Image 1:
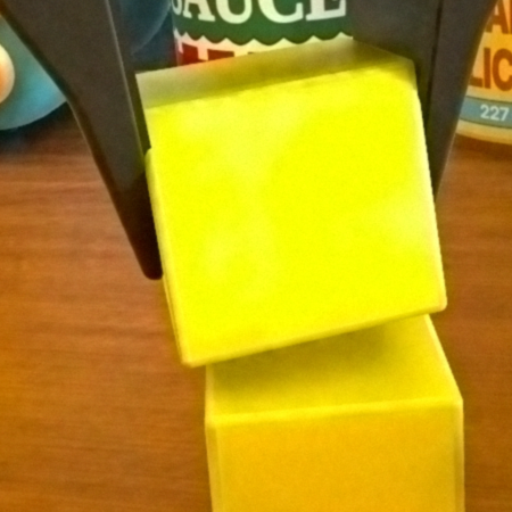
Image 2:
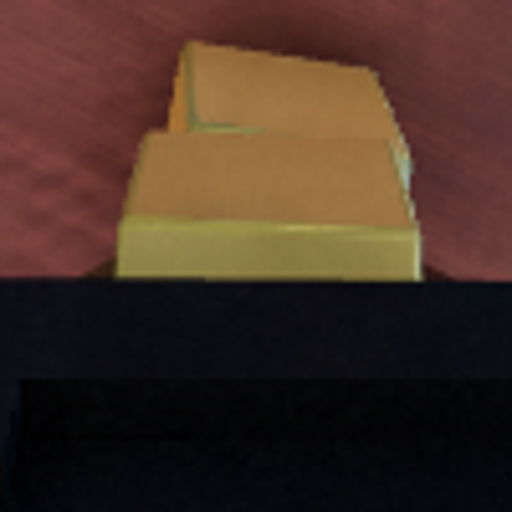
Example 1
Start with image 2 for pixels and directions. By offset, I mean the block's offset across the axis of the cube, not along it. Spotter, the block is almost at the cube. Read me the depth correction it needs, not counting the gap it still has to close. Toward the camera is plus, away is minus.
-3.1 mm

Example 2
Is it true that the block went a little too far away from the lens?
No

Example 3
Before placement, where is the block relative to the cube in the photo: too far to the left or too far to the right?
It's too far to the left.

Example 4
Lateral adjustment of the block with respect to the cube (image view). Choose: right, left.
Right

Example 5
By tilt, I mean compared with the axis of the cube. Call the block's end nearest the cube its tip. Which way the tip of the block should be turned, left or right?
It should be turned to the left.

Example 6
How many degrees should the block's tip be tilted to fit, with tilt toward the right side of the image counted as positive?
-3.0°

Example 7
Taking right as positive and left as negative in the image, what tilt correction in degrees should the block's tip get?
-3.0°

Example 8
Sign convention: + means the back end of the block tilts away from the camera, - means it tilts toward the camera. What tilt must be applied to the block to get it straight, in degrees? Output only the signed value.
+7.1

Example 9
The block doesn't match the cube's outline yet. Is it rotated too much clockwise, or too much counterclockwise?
It's rotated too much counterclockwise.
